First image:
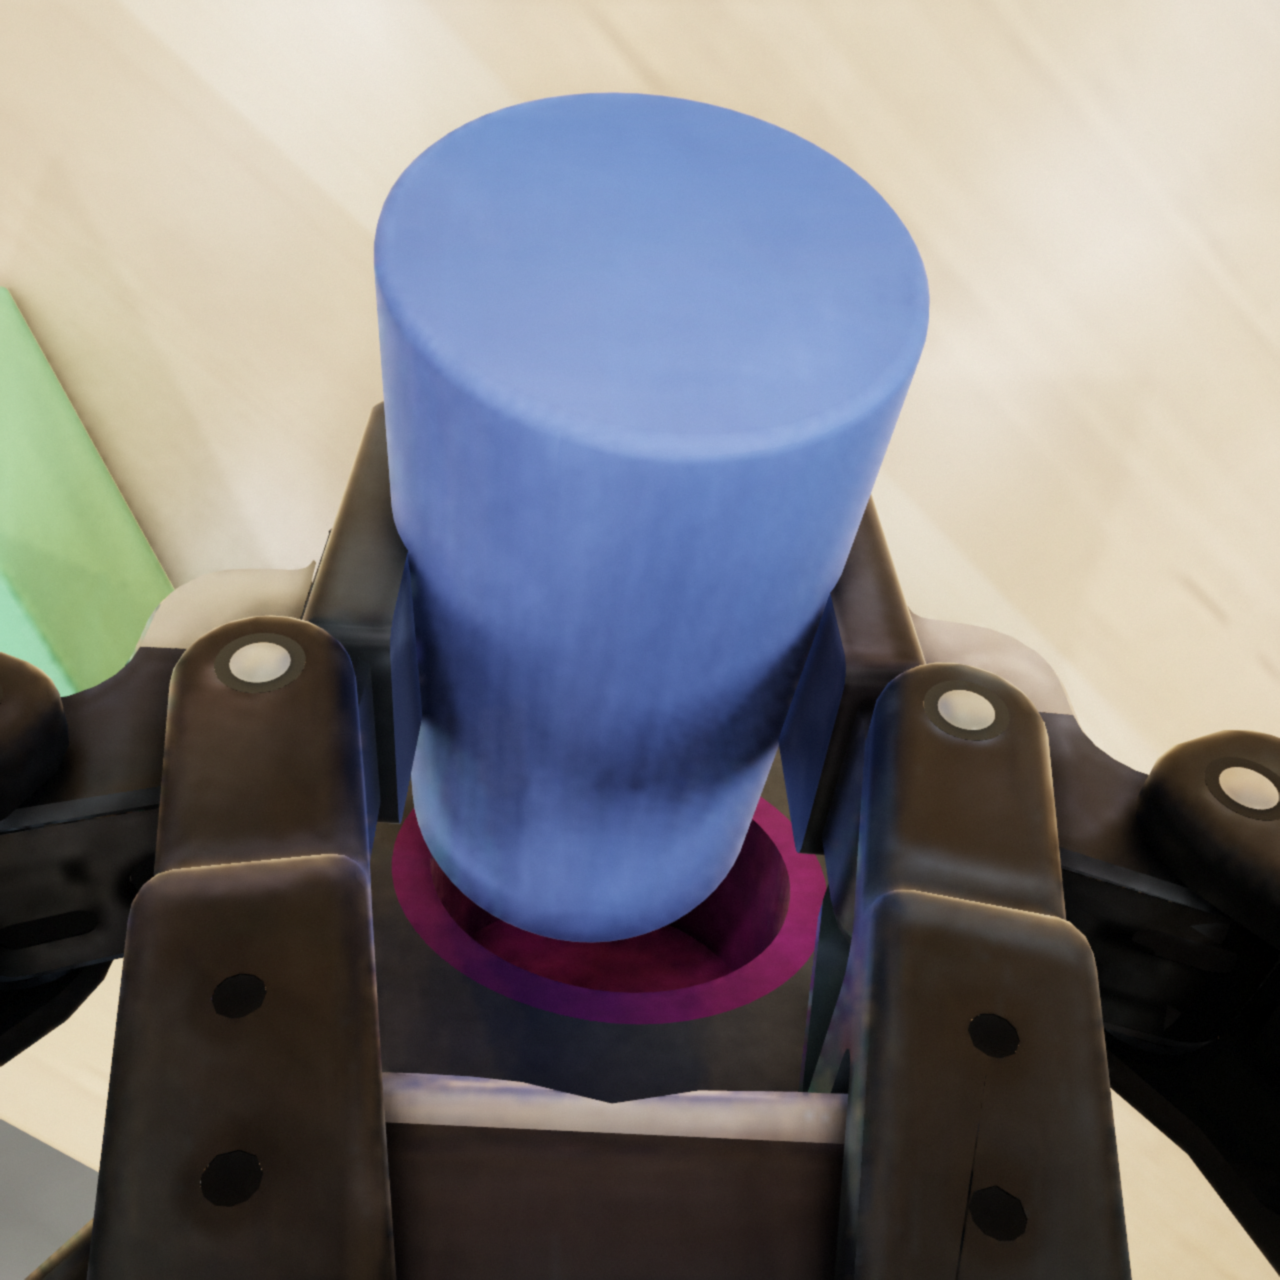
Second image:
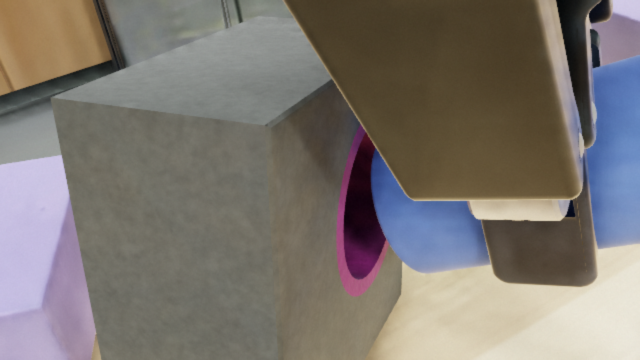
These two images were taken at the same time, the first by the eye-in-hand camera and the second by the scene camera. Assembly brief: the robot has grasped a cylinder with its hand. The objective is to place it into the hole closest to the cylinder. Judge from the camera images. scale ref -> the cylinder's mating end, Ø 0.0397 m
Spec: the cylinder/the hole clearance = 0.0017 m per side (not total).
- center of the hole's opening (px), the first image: [612, 863]
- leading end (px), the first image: [583, 785]
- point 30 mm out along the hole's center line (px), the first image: [639, 640]
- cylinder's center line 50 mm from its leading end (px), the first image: [622, 495]
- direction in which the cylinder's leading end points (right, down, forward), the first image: [-0.10, 0.59, 0.80]
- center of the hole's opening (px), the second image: [373, 198]
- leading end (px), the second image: [412, 200]
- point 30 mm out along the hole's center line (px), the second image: [489, 217]
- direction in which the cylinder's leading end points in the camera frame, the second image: [-0.77, 0.22, 0.60]
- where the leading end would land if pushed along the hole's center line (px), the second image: [379, 194]
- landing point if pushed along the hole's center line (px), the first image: [576, 849]
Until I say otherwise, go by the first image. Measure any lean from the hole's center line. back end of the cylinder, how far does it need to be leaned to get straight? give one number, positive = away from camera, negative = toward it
+26.6°
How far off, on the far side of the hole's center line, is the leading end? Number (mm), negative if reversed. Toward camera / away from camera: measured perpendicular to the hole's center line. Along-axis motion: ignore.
1.9
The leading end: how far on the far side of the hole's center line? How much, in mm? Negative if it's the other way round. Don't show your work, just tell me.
1.9
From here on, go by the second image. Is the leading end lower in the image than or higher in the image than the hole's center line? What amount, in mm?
higher, 1.3 mm
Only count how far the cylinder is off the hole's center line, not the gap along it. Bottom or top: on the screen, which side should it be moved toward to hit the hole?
bottom
